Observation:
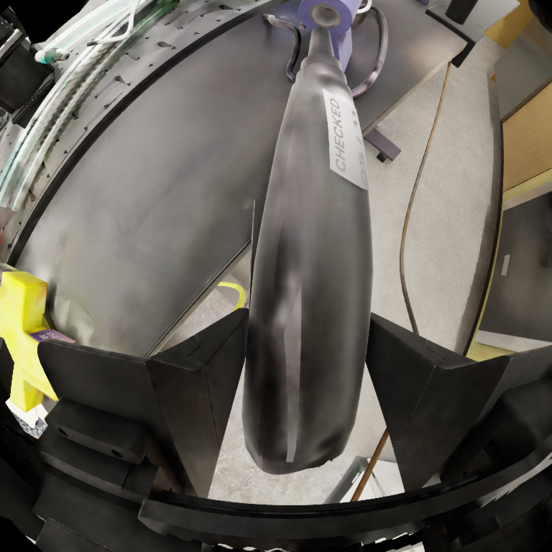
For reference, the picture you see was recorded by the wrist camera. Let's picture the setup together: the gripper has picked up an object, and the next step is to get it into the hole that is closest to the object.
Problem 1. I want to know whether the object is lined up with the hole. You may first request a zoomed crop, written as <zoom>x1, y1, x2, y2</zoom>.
<zoom>260, 0, 370, 110</zoom>
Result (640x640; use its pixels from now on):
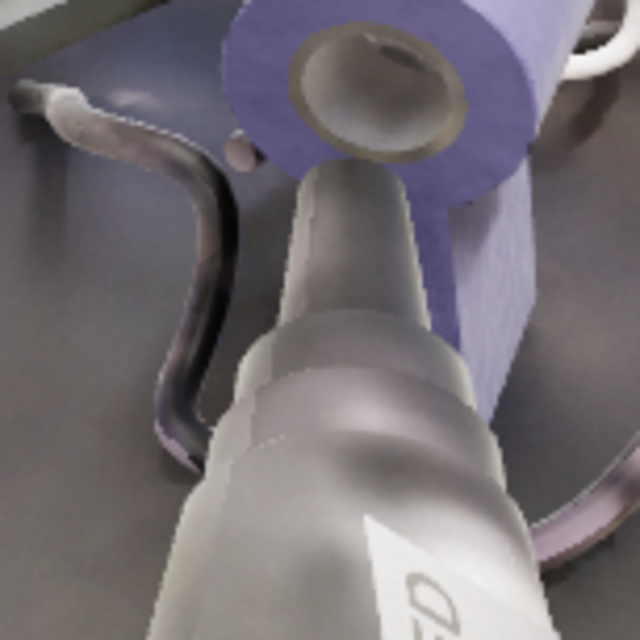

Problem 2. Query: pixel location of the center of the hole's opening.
(376, 94)

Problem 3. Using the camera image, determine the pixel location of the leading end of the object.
(352, 193)

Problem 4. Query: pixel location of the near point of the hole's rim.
(405, 44)

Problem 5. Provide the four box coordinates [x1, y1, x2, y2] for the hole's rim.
[302, 34, 450, 151]

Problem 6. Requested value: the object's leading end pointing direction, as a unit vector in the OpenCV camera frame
[0.07, -1.00, -0.04]

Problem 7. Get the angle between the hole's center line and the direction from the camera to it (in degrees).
30°

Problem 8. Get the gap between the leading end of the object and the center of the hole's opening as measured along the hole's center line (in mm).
23.2 mm

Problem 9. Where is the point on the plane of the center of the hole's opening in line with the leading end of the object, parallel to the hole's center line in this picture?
(406, 99)

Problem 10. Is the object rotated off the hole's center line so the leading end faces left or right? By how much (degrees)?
Left, 16°

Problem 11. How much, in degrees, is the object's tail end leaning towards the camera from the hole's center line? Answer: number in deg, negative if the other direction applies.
-1

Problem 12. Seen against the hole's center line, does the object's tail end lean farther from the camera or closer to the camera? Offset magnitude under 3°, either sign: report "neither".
neither
